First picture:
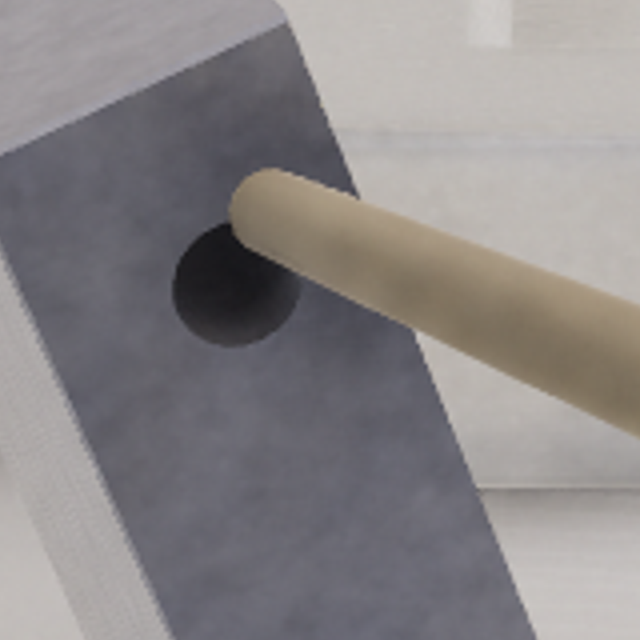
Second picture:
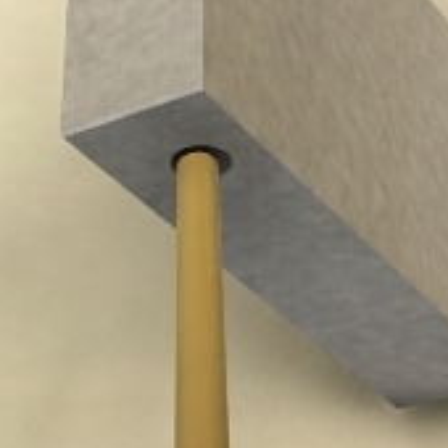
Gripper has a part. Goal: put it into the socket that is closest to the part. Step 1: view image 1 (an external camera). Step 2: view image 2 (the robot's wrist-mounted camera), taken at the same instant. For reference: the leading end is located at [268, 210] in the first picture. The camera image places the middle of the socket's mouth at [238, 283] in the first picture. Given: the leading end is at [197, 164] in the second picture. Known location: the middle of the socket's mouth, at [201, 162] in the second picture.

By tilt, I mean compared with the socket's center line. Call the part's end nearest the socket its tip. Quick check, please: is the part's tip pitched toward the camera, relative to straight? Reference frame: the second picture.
No
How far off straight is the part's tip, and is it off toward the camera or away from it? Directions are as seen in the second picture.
11°, away from the camera
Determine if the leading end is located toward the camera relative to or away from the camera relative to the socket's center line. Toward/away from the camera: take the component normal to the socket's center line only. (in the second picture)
Toward
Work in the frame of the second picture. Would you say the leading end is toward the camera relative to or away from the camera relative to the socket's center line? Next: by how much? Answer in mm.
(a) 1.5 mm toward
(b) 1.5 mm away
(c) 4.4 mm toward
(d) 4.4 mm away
c
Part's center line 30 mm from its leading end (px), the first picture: [526, 321]
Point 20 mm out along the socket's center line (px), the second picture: [201, 354]
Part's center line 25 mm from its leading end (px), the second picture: [201, 388]
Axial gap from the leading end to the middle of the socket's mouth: 3.0 mm
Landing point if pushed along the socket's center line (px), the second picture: [197, 137]
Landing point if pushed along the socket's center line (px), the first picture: [248, 188]
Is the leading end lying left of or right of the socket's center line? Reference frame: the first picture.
Right
